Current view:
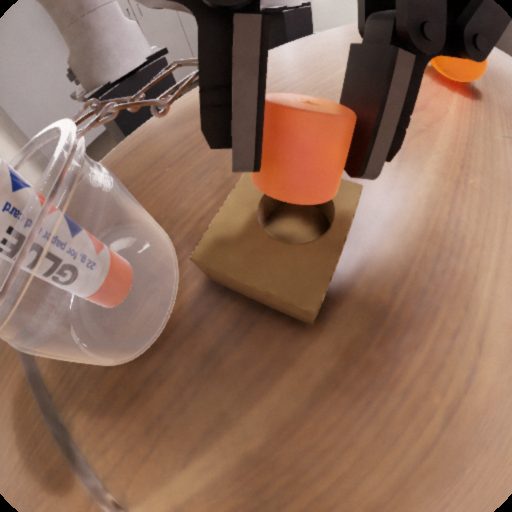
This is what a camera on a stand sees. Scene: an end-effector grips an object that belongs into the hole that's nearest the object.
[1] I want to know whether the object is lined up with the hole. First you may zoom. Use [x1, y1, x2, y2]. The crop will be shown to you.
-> [230, 80, 450, 300]
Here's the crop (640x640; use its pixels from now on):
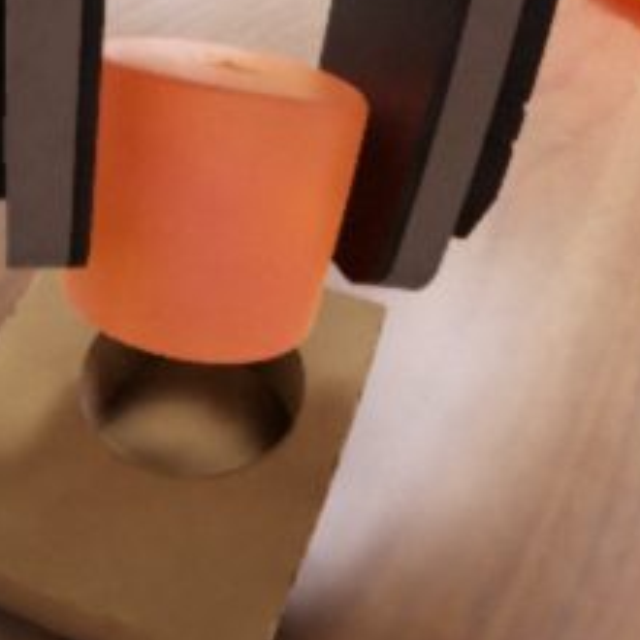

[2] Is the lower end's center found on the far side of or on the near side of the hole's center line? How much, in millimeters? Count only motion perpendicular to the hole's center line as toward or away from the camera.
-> 0.3 mm to the far side

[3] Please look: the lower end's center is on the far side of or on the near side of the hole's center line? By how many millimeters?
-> 0.3 mm to the far side

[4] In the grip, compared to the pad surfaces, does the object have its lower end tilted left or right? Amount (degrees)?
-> 0°

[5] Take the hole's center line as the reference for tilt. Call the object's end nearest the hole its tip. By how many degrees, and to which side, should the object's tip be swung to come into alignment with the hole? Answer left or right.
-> 12 degrees, right

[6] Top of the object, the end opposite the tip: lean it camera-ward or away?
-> Camera-ward

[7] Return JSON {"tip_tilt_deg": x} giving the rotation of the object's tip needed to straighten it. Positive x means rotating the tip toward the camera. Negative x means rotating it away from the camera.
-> {"tip_tilt_deg": -18}
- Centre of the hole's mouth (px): [192, 374]
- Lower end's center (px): [188, 290]
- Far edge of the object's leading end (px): [177, 236]
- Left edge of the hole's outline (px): [79, 380]
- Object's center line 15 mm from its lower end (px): [210, 159]
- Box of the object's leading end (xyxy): [60, 235, 312, 364]
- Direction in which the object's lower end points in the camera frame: [-0.06, 0.67, 0.74]
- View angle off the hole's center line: 36°
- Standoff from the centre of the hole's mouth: 15.1 mm
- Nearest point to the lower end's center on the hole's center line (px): [187, 292]
